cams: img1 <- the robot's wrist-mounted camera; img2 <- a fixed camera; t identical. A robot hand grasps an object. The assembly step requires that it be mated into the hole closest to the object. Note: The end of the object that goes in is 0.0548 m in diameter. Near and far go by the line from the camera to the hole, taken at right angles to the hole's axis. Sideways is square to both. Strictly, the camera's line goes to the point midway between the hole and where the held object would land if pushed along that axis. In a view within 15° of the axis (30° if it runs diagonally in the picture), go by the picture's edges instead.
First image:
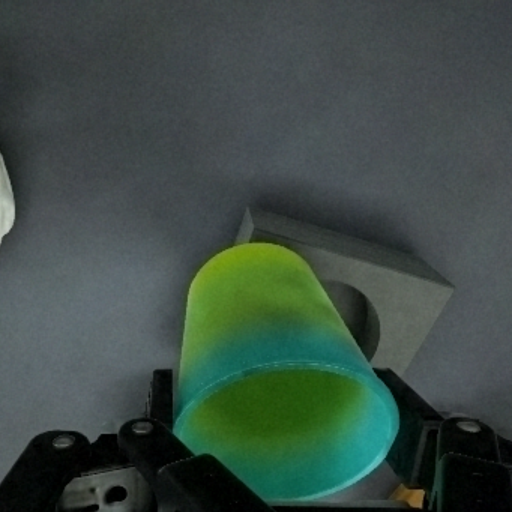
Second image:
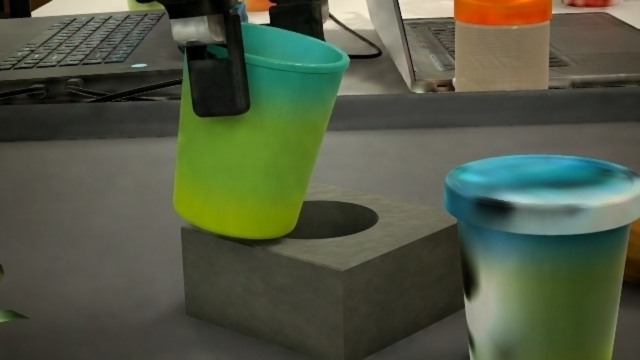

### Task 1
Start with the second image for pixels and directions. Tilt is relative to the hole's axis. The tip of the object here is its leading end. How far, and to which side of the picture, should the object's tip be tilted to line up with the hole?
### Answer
13° to the right
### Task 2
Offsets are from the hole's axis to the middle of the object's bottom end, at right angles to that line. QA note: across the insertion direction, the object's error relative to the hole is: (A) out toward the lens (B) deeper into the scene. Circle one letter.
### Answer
A
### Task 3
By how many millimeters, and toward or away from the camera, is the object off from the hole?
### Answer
15.5 mm toward the camera.
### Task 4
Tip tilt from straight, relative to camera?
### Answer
3° away from the camera.
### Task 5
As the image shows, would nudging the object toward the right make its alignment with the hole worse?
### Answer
No
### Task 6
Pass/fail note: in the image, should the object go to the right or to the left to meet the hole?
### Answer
To the right
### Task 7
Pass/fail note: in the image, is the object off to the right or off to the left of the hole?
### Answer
Off to the left
